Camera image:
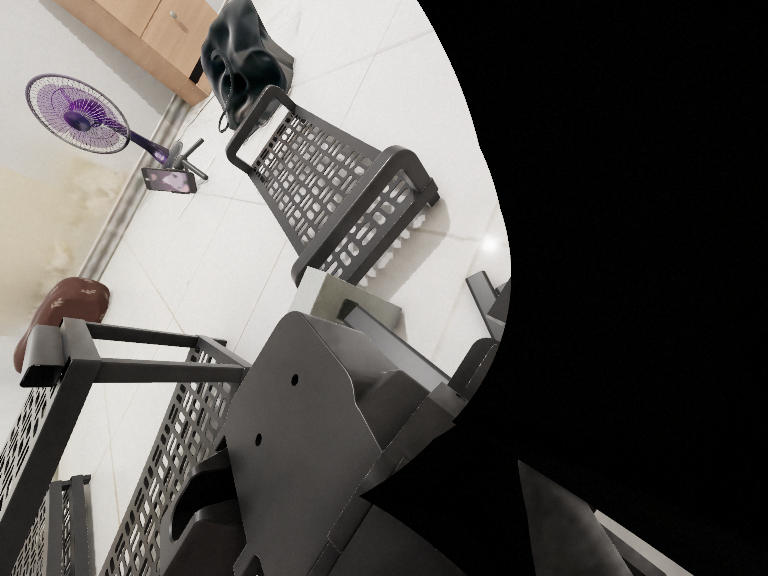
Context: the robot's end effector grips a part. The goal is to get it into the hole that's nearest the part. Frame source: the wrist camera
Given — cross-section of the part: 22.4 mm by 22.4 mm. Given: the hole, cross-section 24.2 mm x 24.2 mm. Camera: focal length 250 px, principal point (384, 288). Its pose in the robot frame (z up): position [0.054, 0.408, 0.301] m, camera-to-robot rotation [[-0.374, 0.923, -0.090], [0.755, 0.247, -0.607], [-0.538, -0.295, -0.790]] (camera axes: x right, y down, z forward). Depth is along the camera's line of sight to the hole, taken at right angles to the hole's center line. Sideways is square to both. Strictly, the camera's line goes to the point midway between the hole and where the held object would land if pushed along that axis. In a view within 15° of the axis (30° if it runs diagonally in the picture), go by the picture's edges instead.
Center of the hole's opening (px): (348, 312)
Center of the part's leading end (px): (355, 318)
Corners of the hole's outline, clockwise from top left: (344, 297), (360, 303), (351, 325), (335, 321)
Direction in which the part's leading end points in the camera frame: [-0.64, -0.41, 0.66]
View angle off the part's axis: 48 deg
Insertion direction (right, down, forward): [-0.76, -0.25, 0.61]
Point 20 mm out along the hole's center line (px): (362, 318)
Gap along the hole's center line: 14.5 mm
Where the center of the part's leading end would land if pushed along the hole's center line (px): (345, 313)
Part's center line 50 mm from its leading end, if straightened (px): (396, 337)

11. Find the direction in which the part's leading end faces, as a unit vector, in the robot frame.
[-0.19, -0.98, -0.05]

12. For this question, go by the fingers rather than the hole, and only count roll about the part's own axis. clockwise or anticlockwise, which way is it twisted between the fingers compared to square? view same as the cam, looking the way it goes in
clockwise

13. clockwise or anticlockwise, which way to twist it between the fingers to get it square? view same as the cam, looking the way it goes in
anticlockwise

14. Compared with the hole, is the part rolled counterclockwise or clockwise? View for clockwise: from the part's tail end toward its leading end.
Clockwise

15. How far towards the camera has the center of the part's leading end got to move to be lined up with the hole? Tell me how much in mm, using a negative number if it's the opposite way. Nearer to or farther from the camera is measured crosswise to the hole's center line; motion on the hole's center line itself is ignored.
-2.3

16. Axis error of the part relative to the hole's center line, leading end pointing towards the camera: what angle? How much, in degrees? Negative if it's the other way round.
-2

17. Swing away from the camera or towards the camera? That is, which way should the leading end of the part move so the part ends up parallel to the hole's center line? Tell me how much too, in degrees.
Towards, 2 deg

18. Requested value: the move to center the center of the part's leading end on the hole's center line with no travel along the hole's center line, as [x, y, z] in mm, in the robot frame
[-2.2, 0.0, -2.5]

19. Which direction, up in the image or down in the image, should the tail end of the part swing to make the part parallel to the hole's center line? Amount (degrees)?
Up, 11 deg

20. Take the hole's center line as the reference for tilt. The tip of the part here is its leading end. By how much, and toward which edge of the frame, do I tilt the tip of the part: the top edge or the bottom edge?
11° toward the bottom edge
